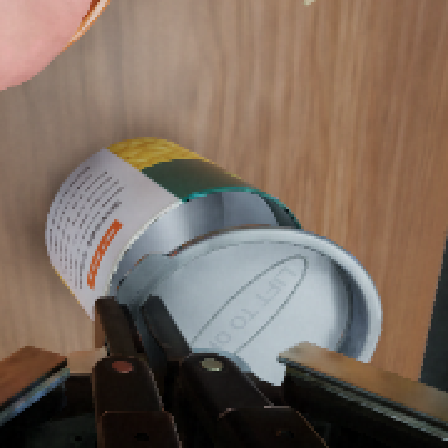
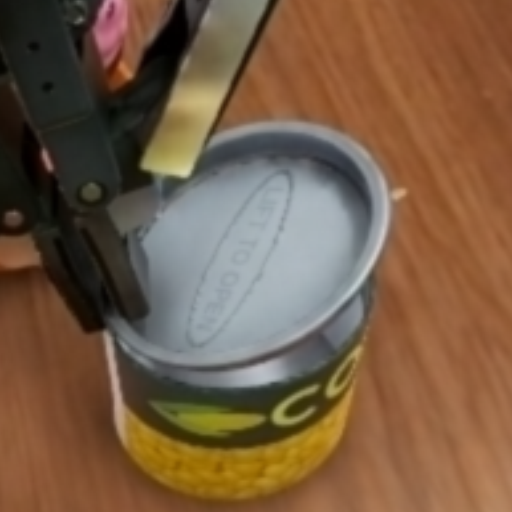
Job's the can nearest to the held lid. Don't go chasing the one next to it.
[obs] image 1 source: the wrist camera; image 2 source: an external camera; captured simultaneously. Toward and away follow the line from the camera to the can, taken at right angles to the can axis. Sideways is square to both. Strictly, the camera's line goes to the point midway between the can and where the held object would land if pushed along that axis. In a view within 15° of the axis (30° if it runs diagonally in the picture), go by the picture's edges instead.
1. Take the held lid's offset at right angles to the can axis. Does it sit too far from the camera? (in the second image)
No.
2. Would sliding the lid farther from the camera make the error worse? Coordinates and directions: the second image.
No
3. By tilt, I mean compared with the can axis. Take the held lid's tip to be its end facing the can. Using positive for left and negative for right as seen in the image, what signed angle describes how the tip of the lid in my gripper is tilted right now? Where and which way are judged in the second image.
-17°
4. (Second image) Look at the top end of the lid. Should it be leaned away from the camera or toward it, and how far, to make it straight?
Away from the camera, 6 degrees
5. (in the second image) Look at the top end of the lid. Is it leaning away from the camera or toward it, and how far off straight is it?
Toward the camera, 6 degrees
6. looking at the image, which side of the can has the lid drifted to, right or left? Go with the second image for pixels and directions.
right
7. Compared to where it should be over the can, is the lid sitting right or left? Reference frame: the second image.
right
